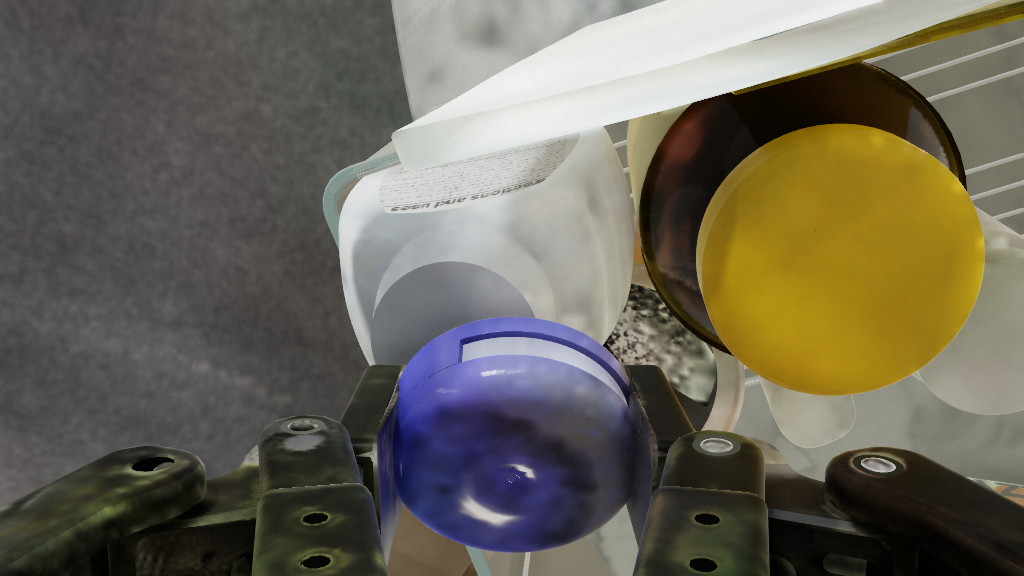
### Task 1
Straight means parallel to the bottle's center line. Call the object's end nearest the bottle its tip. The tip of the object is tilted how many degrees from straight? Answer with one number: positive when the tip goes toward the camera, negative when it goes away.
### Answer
+15°
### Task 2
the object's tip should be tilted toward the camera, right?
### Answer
no
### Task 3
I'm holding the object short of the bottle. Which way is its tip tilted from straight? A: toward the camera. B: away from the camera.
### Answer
A
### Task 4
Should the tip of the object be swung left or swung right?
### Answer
It should be swung right.
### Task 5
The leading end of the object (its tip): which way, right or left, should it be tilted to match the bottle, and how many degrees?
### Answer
Right, 8°
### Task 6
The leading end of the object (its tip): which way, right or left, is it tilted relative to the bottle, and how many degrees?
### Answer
Left, 8°
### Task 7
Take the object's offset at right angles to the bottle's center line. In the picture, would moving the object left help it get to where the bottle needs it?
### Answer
Yes
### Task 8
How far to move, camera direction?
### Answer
3.7 mm toward the camera.
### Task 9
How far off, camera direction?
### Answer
3.7 mm too far from the camera.
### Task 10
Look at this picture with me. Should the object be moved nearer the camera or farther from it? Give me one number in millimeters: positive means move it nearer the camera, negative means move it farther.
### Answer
+3.7 mm
